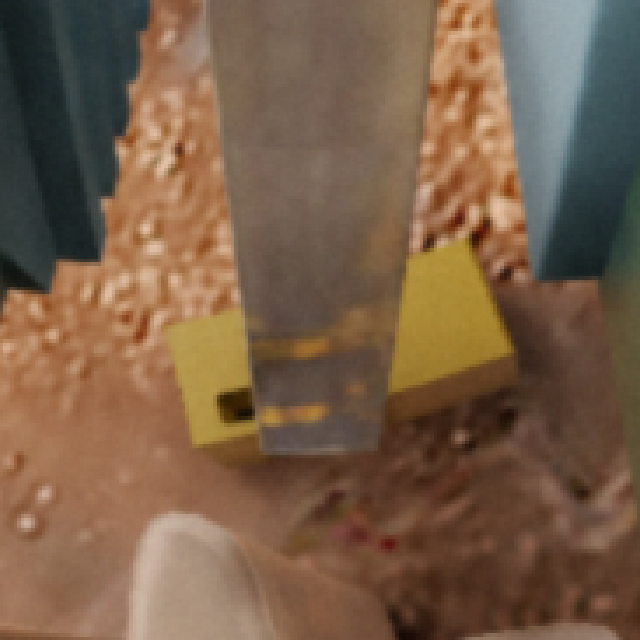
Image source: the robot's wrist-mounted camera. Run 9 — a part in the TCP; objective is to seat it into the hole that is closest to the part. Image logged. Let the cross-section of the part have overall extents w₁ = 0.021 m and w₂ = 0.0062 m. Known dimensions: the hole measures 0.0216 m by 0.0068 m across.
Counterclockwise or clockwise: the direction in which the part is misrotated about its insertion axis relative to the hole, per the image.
clockwise
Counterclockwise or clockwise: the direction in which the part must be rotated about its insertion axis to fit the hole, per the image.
counterclockwise
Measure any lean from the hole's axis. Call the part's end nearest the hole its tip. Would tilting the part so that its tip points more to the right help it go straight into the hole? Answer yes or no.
yes
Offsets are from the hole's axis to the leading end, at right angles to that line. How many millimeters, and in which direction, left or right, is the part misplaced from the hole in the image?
10 mm, right
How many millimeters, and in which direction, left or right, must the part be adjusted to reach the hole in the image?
10 mm, left
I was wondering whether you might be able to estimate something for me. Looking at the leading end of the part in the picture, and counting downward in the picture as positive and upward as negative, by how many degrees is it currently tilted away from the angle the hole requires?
+7°
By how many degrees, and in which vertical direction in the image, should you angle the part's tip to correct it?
7° up
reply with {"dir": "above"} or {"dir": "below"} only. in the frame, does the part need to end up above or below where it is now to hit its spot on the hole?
{"dir": "above"}
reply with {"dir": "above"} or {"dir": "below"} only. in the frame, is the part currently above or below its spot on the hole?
{"dir": "below"}
